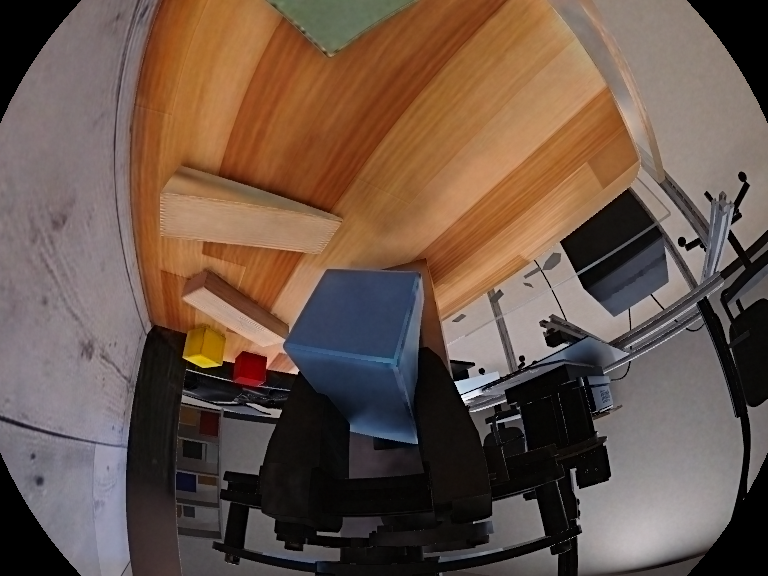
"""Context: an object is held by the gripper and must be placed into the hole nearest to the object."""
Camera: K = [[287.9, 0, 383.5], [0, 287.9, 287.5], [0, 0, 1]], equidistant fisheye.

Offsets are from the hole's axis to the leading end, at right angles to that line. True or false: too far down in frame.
False
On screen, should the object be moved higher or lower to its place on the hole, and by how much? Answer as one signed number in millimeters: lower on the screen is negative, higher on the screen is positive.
-1.3 mm
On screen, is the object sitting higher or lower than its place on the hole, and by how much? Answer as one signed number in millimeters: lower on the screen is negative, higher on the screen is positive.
+1.3 mm
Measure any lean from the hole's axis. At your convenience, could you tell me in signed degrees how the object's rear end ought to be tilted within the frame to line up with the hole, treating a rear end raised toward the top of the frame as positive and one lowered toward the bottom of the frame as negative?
-14°
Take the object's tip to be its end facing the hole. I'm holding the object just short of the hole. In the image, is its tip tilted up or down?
Down
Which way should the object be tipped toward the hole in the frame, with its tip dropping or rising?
rising
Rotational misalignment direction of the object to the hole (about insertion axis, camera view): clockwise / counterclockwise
clockwise
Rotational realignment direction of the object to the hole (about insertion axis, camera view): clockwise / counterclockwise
counterclockwise
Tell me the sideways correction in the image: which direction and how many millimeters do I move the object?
Left, 1.7 mm
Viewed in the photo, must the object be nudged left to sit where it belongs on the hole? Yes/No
Yes
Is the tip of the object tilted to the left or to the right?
The tip is tilted to the left.
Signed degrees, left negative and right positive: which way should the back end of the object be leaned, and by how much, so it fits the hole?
-6°
